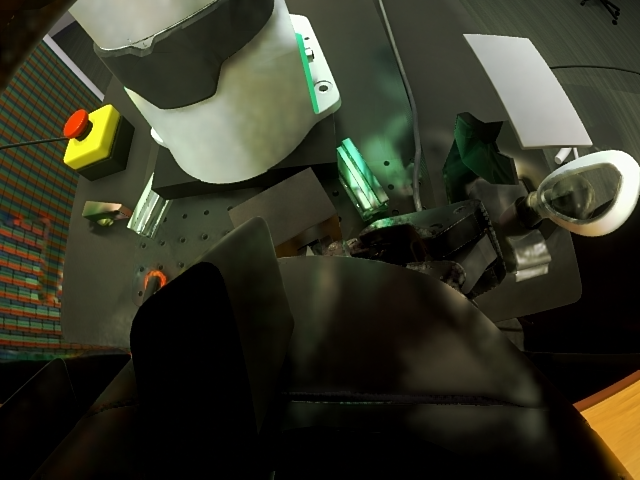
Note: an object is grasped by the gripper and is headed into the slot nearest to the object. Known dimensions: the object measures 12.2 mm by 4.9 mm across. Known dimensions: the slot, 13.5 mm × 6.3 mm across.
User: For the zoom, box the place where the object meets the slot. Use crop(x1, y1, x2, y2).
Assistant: crop(270, 190, 370, 290)
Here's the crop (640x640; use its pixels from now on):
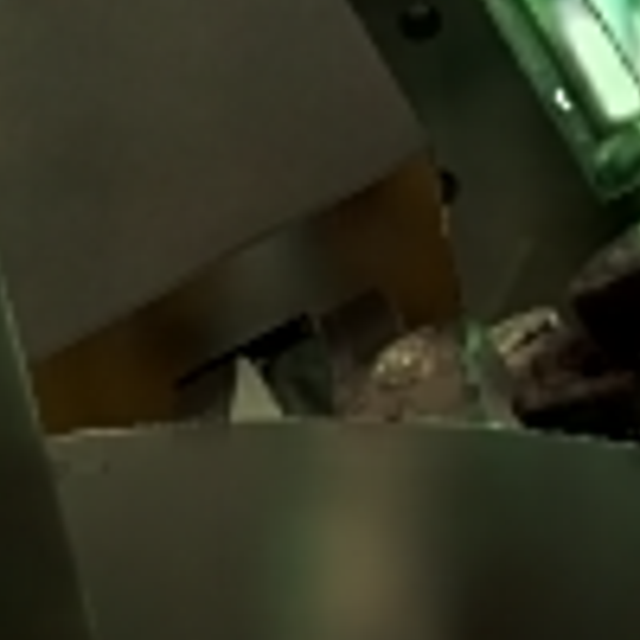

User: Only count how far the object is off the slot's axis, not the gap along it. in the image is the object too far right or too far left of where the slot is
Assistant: too far right

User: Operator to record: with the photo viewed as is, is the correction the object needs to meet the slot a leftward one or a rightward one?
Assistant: Leftward

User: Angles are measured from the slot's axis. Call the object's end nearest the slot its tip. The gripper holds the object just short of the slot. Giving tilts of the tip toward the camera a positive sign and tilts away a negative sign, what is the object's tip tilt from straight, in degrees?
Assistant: +4.8°

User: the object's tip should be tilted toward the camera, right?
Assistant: no

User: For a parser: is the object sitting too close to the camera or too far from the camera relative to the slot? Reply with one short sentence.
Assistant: It is too close to the camera.

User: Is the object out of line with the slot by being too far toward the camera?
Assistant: Yes

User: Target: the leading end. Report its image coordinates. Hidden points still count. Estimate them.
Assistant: [297, 345]

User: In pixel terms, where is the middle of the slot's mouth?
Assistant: [243, 357]

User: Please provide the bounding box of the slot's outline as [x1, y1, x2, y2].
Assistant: [175, 314, 309, 398]

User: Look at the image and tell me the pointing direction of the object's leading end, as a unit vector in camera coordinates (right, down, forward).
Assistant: [-0.46, -0.85, 0.24]

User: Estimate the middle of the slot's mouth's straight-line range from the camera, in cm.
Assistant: 19.3 cm

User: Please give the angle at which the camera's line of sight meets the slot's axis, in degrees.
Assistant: 71.5

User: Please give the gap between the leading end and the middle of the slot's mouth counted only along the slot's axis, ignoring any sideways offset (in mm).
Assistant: 2.5

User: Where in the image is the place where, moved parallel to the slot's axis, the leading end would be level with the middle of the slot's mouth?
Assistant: [285, 323]

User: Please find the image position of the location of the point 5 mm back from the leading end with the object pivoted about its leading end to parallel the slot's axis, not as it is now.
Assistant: [321, 389]
